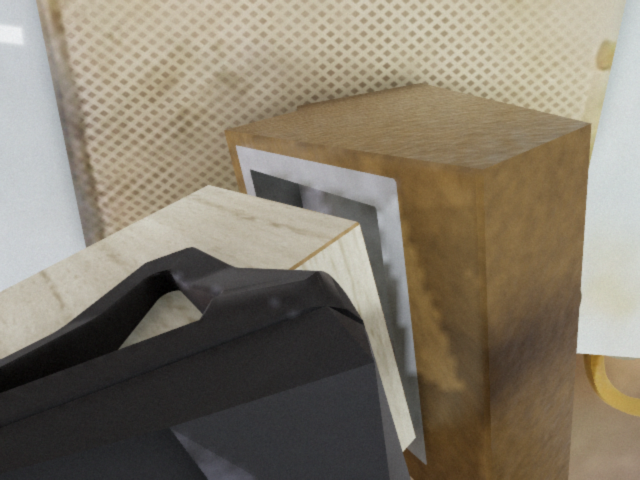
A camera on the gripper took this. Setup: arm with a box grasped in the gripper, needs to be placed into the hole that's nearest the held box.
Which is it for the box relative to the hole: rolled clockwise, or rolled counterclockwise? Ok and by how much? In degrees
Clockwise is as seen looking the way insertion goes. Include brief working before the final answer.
Across its leading end, its midline runs from (268,198) to (334,383)
Matched to the hole, that would run from (268,198) to (335,383)
So it's rolled about 0°
Answer: 0 degrees
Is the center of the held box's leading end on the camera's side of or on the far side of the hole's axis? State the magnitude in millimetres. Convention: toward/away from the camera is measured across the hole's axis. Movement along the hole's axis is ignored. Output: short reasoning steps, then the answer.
Leading end at (305,301), hole at (319,286)
Gap along the axis ≈ 12.9 mm
Pushed straight in, it lands at (334,287)
Its miss has a component of 12.9 px towards the camera
Scale that way ≈ 1.09 px/mm
Offset = 12.9 / 1.09 = 11.8 mm
Answer: 11.8 mm to the camera's side
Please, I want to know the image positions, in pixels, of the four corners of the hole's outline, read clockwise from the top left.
(249,169), (376,206), (404,429), (288,331)
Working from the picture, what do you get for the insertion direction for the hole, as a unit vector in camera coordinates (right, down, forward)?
[0.82, -0.35, 0.45]
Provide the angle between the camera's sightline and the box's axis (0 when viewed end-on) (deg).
67
